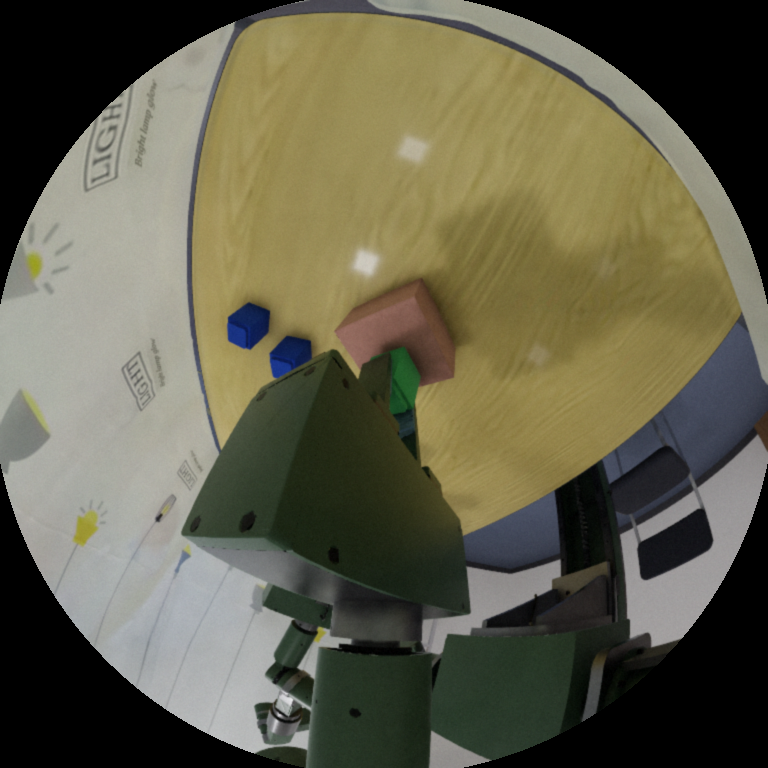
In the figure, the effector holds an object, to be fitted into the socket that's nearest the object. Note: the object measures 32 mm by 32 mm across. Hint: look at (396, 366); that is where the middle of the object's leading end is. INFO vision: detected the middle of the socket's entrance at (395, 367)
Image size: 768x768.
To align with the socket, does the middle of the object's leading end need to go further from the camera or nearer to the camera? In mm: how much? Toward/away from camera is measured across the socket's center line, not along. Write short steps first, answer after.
Leading end at (396, 366), socket at (395, 367)
Gap along the axis ≈ 0.8 mm
Pushed straight in, it lands at (396, 366)
Its miss has a component of 1.6 px nearer to the camera
Scale that way ≈ 0.93 px/mm
Offset = 1.6 / 0.93 = 1.7 mm
Answer: further, 1.7 mm
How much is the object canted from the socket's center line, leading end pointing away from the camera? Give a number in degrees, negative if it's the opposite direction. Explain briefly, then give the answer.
If it were straight, the object would be seen about 38° from end-on
It's seen about 39° from end-on
Its back end leans 39 - 38 = 1° further from the camera, so its leading end points nearer to the camera
Answer: -1
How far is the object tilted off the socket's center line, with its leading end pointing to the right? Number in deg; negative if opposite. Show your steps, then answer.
Leading end at (396, 366)
10 mm back along its center line: (393, 374)
If it were straight, that would be at (393, 373)
The difference has a component of 0.0 px to the left
At about 1.23 px/mm, that's 0.0 / 1.23 = 0.0 mm
Its back end leans asin(0.0 / 10) = 0° that way
Answer: 0
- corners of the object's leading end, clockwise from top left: (371, 357), (404, 346), (421, 376), (388, 384)
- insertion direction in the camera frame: [0.24, -0.63, 0.74]
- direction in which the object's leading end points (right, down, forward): [0.25, -0.64, 0.72]
